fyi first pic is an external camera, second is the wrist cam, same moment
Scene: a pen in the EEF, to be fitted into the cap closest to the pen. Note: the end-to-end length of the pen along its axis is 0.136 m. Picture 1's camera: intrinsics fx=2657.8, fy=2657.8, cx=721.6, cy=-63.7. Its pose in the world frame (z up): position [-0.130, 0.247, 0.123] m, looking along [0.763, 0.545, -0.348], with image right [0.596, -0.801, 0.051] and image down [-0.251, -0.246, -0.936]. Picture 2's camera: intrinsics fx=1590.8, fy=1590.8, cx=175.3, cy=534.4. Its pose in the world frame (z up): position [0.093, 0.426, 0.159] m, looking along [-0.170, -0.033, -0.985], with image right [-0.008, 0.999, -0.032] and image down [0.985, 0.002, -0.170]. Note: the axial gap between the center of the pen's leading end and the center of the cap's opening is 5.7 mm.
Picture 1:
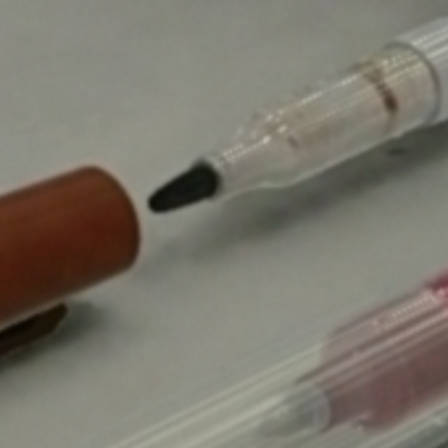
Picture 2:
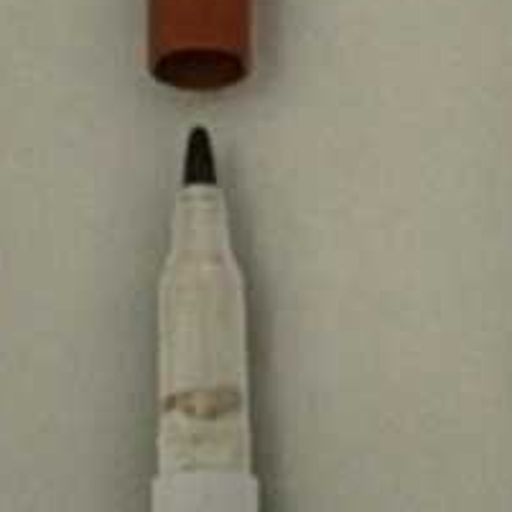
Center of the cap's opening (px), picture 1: [103, 219]
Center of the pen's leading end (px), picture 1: [150, 206]
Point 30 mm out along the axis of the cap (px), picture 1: [329, 130]
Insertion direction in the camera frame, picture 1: [-0.59, 0.22, -0.77]
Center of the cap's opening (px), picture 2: [199, 70]
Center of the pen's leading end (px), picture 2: [198, 126]
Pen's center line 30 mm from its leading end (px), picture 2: [203, 414]
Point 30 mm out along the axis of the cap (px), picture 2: [198, 361]
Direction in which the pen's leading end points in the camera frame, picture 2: [-0.01, -0.98, 0.19]
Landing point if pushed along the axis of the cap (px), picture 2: [199, 72]
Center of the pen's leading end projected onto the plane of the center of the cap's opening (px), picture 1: [104, 224]
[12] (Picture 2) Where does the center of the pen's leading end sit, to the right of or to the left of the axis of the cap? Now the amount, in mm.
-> Left, 0.1 mm
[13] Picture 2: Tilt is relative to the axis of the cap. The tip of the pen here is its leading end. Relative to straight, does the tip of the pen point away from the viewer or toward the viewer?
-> away
